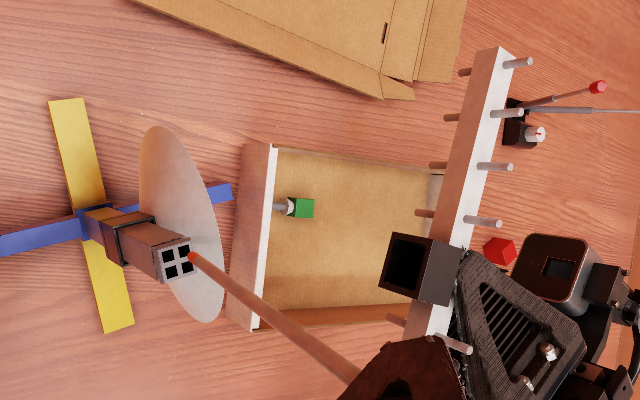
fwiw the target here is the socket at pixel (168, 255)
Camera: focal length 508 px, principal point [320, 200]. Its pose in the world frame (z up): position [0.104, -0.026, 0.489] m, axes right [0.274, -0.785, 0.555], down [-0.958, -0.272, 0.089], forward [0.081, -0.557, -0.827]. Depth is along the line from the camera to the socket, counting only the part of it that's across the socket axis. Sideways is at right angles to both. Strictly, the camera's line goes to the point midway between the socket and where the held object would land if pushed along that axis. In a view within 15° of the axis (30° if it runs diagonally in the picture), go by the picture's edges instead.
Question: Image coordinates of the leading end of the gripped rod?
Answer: [190, 254]

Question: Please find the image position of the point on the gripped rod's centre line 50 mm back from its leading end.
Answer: [226, 281]

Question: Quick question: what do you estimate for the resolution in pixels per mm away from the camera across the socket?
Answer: 1.9

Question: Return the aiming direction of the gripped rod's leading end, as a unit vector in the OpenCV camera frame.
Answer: [-0.51, -0.13, 0.85]

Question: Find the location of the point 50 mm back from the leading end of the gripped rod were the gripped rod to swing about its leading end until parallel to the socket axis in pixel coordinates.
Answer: [231, 276]

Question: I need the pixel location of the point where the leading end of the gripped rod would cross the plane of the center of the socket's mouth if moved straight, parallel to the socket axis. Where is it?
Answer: [178, 248]

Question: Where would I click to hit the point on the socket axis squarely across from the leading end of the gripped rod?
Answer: [178, 262]

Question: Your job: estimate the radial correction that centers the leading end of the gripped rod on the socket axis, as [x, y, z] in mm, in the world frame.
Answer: [-4.8, 4.4, 0.0]

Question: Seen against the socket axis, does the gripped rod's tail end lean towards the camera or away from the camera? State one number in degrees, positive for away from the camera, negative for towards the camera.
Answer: -1.1

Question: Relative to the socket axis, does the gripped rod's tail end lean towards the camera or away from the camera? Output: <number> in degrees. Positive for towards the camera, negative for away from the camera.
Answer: 1.1

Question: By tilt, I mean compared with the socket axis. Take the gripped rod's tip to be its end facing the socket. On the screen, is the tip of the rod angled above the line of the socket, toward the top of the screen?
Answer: Yes

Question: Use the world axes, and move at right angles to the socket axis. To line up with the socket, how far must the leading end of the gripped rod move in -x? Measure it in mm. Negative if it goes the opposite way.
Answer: 4.8

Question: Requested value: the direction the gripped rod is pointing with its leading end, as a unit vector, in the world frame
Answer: [0.05, -0.03, -1.00]

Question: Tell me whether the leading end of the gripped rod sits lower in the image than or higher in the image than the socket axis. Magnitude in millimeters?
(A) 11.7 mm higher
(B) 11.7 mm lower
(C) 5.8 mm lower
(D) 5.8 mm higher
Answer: D

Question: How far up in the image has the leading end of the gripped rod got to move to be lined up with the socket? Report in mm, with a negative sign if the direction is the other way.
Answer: -5.8

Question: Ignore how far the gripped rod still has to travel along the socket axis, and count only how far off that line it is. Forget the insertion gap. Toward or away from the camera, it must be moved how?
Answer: Toward the camera

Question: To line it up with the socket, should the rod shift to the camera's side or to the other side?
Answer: the camera's side

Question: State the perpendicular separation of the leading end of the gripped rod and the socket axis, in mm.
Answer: 6.5 mm
